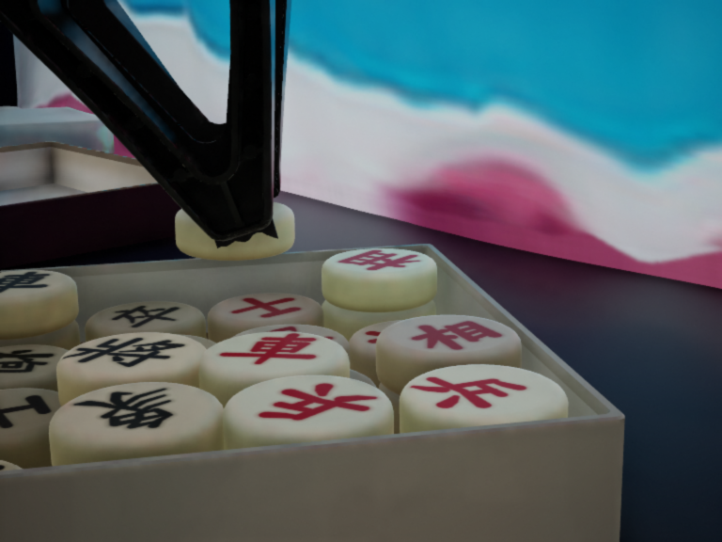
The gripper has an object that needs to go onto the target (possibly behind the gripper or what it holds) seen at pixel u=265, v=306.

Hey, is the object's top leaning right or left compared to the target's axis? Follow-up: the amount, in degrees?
right, 1 degree
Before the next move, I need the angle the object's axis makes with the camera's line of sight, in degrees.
77 degrees
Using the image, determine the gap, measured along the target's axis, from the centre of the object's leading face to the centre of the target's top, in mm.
13.6 mm
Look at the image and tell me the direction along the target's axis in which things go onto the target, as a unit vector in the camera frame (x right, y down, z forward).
[0.02, 0.97, 0.25]
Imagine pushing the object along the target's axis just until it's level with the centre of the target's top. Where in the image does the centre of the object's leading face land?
(238, 306)
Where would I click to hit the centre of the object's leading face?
(235, 248)
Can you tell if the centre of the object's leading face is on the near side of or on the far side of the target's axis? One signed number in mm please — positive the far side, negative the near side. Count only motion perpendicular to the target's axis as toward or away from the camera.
1.0
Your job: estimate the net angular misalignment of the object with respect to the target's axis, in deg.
1 degree
